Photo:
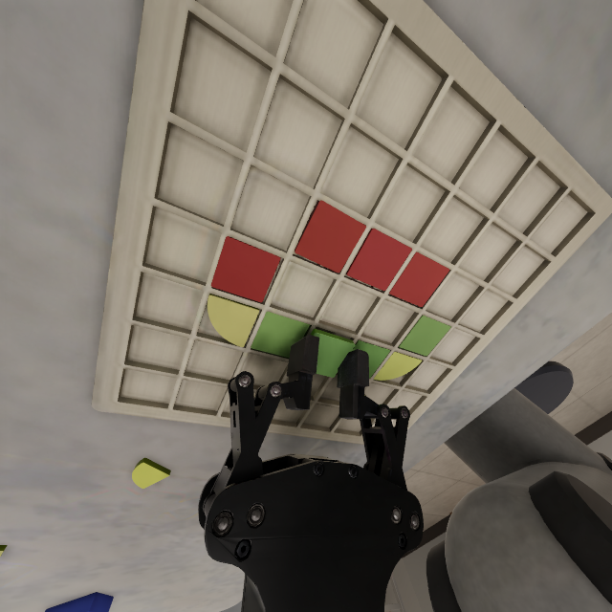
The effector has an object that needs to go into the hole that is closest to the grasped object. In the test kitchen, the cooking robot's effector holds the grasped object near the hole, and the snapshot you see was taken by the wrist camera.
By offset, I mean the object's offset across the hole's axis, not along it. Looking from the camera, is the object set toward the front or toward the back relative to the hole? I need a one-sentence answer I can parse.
It is set toward the front.
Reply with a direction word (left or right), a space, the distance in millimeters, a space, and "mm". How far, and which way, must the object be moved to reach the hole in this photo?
right 2 mm
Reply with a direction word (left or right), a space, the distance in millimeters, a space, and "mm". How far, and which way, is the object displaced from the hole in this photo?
left 2 mm
